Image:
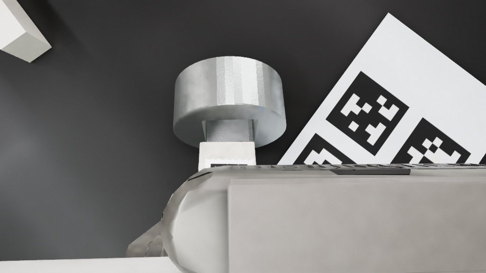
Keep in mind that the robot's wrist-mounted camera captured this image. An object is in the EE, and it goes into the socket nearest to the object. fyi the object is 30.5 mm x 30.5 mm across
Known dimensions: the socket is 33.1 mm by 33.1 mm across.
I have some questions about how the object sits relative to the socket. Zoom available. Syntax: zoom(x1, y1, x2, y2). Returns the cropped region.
zoom(150, 70, 290, 210)
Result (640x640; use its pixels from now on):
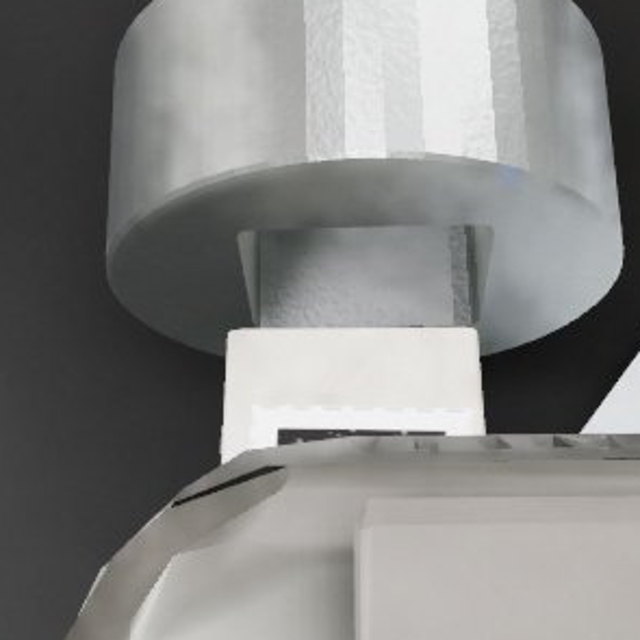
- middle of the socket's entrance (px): (366, 281)
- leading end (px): (352, 394)
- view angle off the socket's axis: 65 deg
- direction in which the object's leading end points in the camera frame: [-0.04, -0.79, 0.61]
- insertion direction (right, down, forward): [-0.04, -0.92, 0.40]
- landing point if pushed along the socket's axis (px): (349, 262)
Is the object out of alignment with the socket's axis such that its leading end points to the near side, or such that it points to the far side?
far side
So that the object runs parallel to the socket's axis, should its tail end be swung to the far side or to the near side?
far side
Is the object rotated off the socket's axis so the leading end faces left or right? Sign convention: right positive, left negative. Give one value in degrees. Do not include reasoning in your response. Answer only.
1
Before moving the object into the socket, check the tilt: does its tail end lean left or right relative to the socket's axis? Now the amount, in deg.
left, 1 deg
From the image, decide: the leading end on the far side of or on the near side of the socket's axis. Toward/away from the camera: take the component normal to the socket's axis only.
near side
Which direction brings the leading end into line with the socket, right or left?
right
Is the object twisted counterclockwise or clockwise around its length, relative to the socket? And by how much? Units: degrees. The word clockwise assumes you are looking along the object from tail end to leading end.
clockwise, 1 deg
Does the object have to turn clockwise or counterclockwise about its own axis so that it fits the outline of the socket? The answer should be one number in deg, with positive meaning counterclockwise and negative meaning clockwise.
1
